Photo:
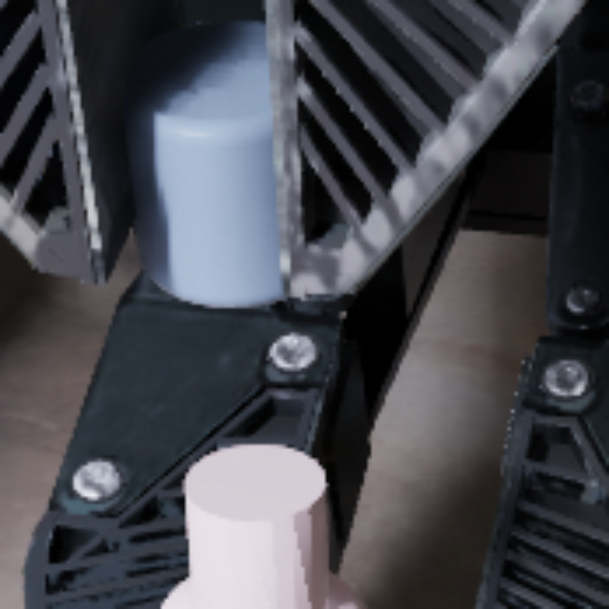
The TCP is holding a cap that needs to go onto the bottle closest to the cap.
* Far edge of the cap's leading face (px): [238, 193]
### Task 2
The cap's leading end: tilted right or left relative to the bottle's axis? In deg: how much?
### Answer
3° right
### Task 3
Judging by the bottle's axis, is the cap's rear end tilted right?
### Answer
No
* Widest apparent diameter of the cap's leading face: 204 px
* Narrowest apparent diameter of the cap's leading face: 119 px
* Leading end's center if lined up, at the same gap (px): [245, 236]
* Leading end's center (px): [241, 251]
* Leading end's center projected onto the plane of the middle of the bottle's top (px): [252, 498]
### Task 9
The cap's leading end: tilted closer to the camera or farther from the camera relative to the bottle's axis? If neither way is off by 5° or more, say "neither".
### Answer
Farther
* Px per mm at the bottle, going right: 12.4
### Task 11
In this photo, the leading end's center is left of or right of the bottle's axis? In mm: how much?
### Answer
0.3 mm left
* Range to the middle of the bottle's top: 18.1 cm
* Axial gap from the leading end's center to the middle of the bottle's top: 21.7 mm
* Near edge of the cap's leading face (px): [244, 313]
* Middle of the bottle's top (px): [255, 481]
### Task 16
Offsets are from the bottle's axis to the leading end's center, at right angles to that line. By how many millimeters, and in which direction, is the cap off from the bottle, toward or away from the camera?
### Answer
2.5 mm toward the camera
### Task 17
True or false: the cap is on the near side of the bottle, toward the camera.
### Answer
True
